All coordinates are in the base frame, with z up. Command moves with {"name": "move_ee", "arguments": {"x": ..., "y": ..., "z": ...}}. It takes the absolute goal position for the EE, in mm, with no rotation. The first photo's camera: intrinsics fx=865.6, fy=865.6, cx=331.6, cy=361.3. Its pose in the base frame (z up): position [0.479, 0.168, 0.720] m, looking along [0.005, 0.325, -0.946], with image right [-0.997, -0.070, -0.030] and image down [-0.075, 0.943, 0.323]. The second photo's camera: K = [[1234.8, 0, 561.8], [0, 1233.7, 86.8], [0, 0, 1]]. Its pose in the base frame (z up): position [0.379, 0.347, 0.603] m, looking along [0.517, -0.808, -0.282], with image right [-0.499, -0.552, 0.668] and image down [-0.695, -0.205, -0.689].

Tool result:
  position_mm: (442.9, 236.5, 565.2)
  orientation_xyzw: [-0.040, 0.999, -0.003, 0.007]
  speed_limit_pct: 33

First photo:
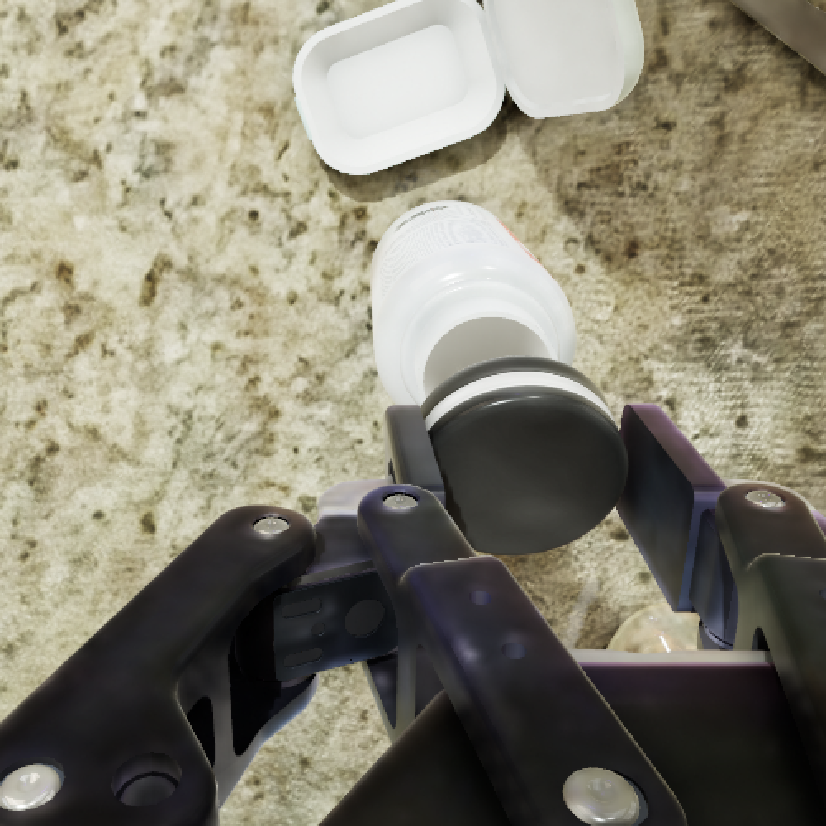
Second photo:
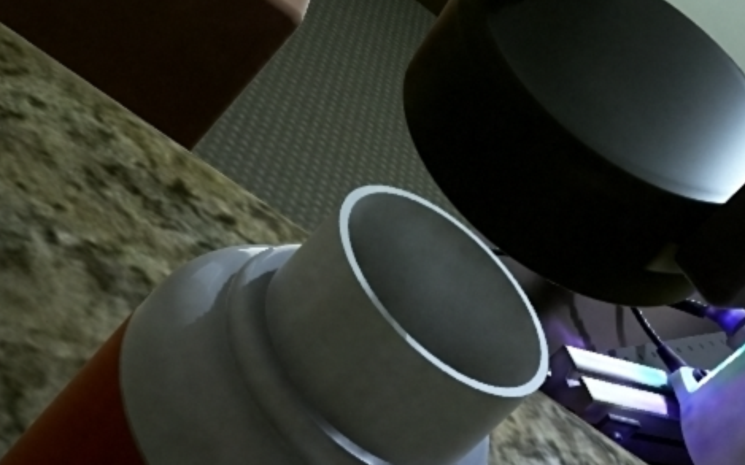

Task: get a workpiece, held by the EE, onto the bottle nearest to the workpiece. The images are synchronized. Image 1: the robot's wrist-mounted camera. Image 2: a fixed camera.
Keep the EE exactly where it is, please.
{"name": "move_ee", "arguments": {"x": 442.9, "y": 236.5, "z": 565.2}}

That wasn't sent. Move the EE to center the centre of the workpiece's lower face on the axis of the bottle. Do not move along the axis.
{"name": "move_ee", "arguments": {"x": 444.6, "y": 232.6, "z": 565.2}}
